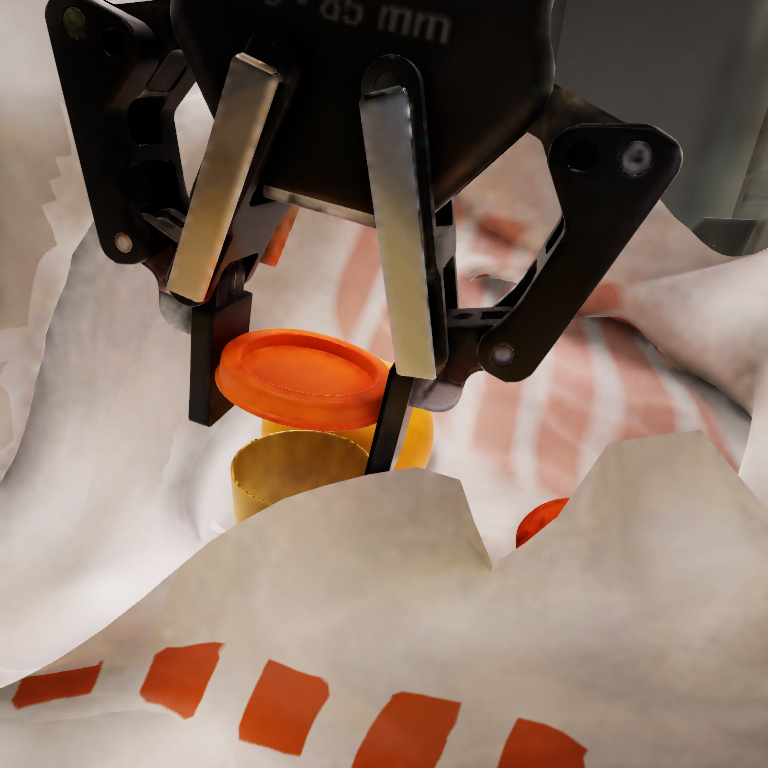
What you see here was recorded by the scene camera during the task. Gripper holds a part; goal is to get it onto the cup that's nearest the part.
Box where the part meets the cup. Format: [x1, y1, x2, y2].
[170, 250, 470, 550]
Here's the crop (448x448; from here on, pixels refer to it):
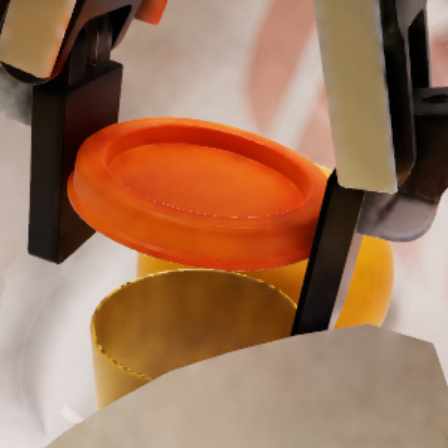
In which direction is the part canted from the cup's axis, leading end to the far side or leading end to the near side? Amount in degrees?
far side, 2°
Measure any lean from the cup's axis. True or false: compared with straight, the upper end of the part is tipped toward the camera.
True
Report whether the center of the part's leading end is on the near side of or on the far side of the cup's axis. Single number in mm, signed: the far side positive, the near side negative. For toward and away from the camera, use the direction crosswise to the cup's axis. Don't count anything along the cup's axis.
-1
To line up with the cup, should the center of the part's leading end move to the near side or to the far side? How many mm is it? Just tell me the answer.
far side, 1 mm
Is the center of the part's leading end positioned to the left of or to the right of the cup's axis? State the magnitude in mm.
0 mm
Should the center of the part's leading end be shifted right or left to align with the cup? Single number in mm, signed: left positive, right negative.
0
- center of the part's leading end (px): (204, 201)
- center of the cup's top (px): (200, 319)
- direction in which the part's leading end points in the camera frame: [-0.19, 0.89, 0.41]
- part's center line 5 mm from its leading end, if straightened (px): (204, 178)
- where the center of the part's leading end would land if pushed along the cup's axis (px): (202, 321)
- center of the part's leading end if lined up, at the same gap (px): (202, 200)
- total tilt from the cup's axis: 7°
